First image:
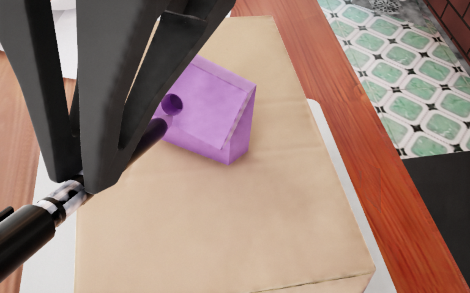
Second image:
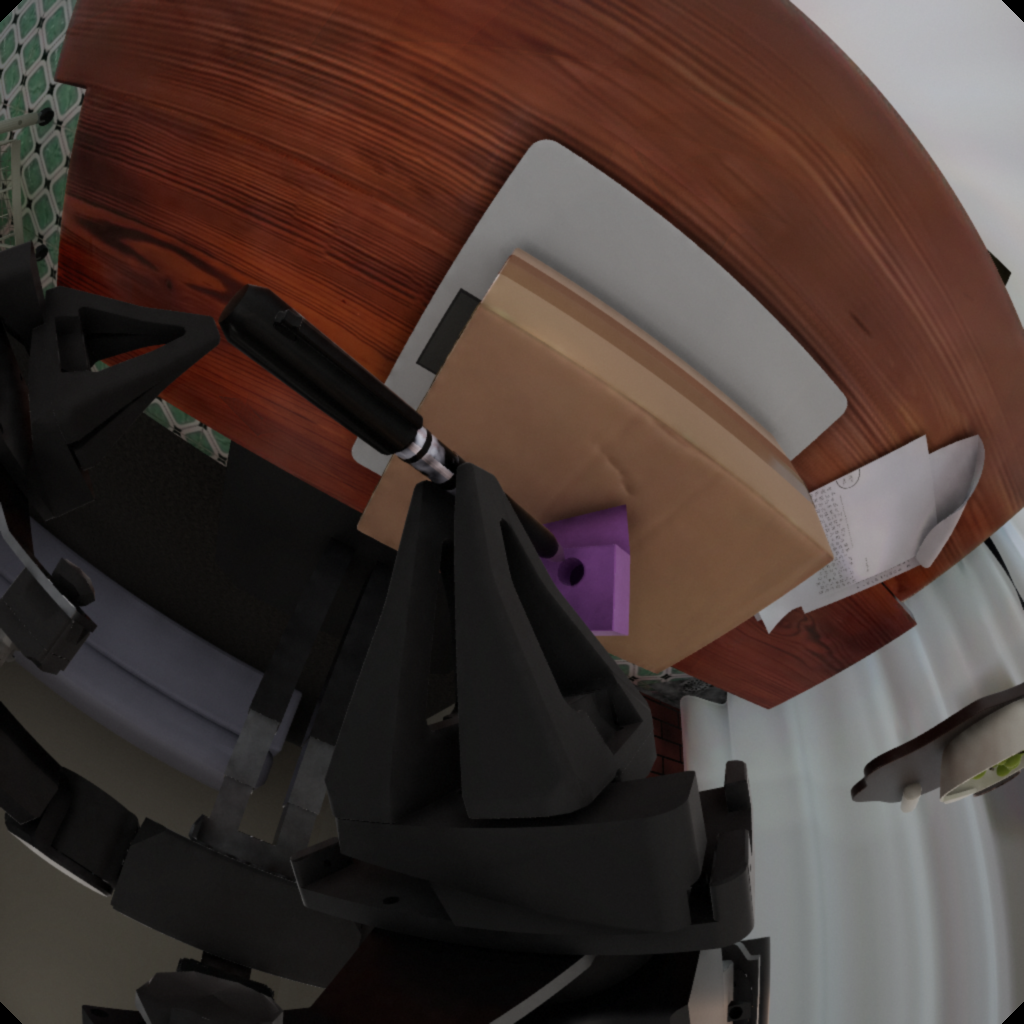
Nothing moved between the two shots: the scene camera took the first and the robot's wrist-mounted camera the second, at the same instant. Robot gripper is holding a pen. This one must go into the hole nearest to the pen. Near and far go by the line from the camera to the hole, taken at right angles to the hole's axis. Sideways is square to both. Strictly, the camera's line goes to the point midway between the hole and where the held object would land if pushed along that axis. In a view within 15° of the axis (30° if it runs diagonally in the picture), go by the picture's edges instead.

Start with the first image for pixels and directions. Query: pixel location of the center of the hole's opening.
[171, 104]

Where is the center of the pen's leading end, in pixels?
[173, 115]

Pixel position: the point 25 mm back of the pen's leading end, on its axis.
[149, 134]

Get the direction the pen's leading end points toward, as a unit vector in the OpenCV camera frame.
[0.28, -0.39, 0.88]

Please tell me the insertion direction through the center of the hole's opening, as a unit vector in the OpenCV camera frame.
[0.23, -0.34, 0.91]

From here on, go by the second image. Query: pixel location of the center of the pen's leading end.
[564, 560]

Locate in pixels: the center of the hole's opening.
[570, 571]

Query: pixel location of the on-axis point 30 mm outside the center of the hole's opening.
[532, 551]

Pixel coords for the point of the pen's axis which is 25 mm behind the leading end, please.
[535, 538]

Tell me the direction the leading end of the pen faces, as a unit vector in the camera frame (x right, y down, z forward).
[0.48, 0.38, 0.79]

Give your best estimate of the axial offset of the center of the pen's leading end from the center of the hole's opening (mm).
0

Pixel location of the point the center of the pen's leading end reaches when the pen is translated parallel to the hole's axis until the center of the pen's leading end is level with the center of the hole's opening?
[565, 560]

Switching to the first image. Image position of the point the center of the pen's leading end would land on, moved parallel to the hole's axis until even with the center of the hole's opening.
[173, 114]

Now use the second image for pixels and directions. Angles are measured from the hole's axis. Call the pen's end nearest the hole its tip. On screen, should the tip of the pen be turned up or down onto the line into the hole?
up

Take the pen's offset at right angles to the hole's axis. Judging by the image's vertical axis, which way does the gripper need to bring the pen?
Down

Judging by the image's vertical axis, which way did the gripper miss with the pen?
Up

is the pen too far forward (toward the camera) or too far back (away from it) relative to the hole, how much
too far back, 4 mm

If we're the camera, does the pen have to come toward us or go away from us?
toward us

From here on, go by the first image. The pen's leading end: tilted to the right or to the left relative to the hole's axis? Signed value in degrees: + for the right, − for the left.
+3

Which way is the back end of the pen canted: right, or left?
It's canted left.
